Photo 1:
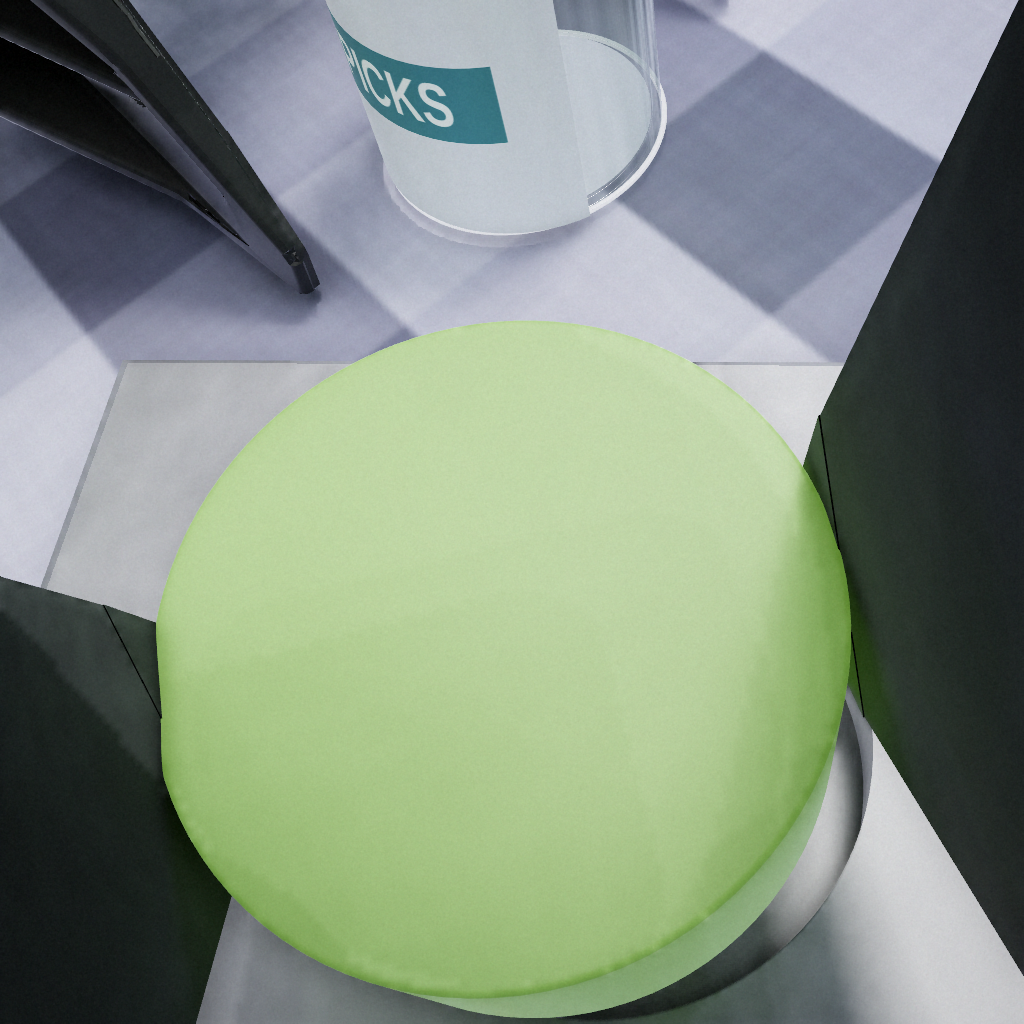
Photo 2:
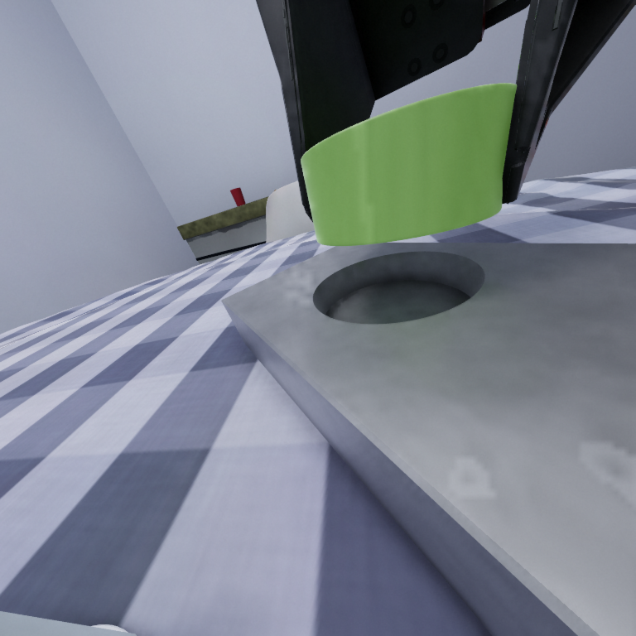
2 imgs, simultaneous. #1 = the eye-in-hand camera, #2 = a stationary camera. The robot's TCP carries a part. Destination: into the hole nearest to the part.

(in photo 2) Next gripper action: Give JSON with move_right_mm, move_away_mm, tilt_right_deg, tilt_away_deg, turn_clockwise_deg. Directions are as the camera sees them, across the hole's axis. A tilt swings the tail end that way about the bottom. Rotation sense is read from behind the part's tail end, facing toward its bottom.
{"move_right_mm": -4.3, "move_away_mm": -1.8, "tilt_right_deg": -3, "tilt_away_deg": -3, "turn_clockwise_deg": 0}
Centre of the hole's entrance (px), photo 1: [590, 727]
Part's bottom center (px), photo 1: [535, 704]
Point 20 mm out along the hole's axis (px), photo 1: [561, 647]
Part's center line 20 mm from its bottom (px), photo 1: [486, 622]
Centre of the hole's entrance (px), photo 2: [387, 279]
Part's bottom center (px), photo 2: [396, 224]
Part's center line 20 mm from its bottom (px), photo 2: [393, 143]
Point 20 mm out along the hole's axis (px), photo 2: [380, 218]
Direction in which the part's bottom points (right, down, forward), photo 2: [0.21, 0.86, 0.46]
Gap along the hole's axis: 0.017 m
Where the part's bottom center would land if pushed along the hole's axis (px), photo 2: [400, 275]
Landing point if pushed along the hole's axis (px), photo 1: [563, 766]

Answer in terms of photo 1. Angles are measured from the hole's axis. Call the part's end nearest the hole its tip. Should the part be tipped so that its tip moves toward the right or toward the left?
Its tip should move toward the left.

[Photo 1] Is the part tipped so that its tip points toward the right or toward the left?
Its tip points toward the right.
